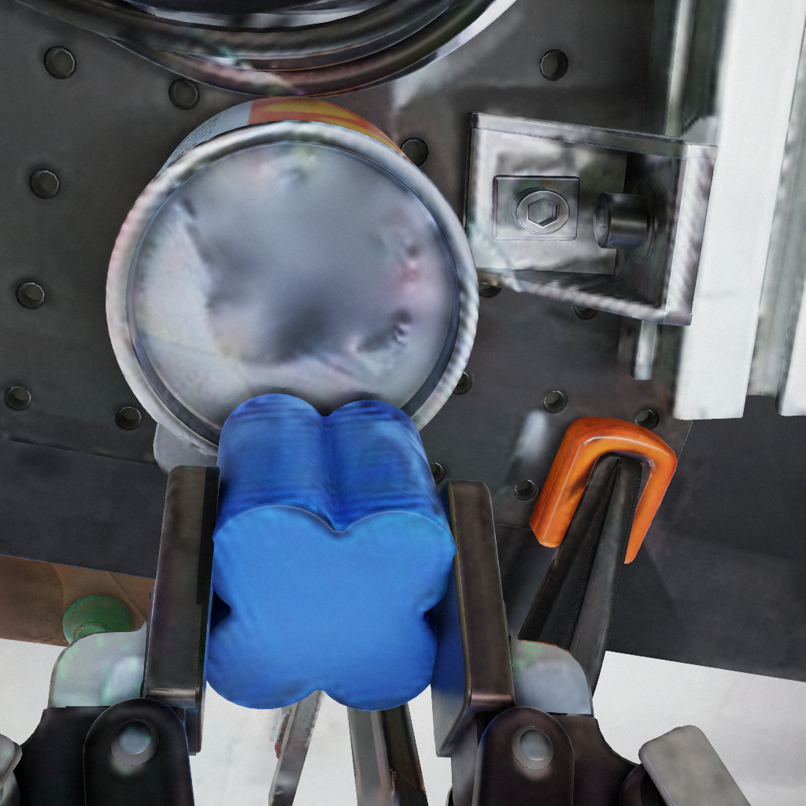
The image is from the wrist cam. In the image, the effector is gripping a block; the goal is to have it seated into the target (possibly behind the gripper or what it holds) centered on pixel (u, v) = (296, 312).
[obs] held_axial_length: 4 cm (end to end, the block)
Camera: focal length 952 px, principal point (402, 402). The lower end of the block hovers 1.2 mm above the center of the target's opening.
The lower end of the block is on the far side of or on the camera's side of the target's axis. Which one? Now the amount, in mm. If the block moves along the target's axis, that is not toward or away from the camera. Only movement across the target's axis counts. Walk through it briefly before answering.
Leading end at (317, 486), target at (296, 312)
Gap along the axis ≈ 1.2 mm
Pushed straight in, it lands at (316, 483)
Its miss has a component of 171.6 px away from the camera
Scale that way ≈ 5.09 px/mm
Offset = 171.6 / 5.09 = 33.7 mm
Final answer: Far side, 33.7 mm

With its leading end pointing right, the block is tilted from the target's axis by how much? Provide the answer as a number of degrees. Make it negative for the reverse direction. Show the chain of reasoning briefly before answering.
Leading end at (317, 486)
30 mm back along its center line: (325, 576)
If it were straight, that would be at (326, 574)
The difference has a component of 1.3 px left
At about 6.34 px/mm, that's 1.3 / 6.34 = 0.2 mm
Its rear end leans asin(0.2 / 30) = 0° that way
Final answer: 0

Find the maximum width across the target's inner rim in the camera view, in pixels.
331 px

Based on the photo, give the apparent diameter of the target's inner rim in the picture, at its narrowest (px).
316 px

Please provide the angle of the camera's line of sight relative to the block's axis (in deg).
29 deg

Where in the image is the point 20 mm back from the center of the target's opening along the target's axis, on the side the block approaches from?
(300, 351)

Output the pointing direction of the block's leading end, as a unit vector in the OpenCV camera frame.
[-0.13, -0.40, 0.91]

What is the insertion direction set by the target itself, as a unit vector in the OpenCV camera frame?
[-0.13, -0.39, 0.91]
